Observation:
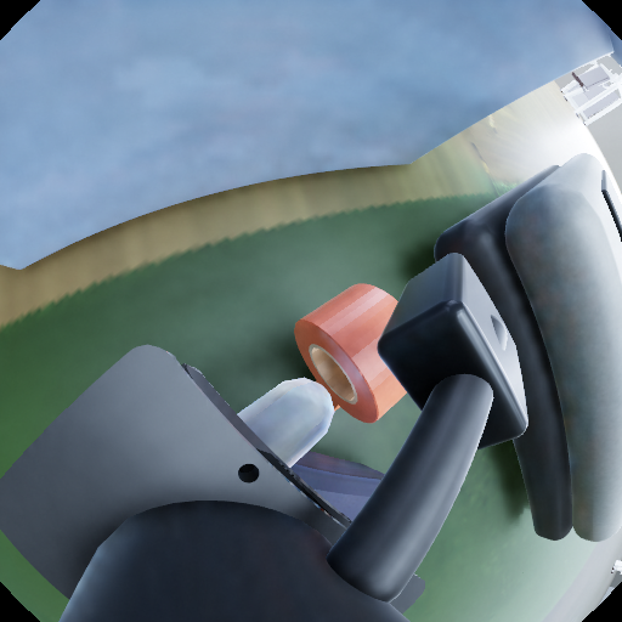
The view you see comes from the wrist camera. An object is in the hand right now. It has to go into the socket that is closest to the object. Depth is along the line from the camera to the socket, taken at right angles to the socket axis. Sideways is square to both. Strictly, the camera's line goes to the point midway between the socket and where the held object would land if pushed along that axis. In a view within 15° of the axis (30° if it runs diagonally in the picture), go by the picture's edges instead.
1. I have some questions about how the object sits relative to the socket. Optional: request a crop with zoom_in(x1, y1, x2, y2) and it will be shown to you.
zoom_in(220, 310, 390, 480)
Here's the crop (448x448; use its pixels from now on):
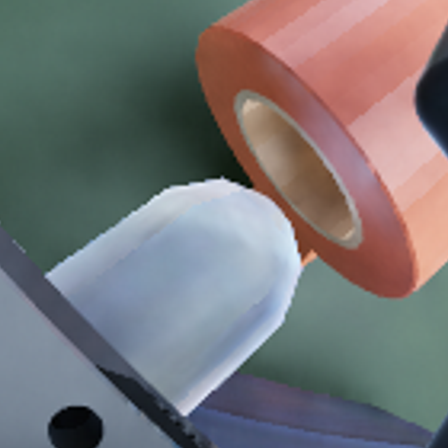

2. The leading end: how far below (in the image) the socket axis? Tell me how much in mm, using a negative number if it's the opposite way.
4.1

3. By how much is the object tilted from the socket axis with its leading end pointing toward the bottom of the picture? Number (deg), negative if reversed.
-3
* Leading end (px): (274, 212)
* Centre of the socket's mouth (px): (295, 171)
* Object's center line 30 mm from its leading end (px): (157, 310)
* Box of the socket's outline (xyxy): [242, 101, 353, 238]
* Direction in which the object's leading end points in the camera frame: [0.75, -0.55, 0.37]
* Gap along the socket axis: 9.5 mm
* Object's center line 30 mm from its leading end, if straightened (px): (151, 303)
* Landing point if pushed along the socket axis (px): (311, 184)
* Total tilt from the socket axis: 3°
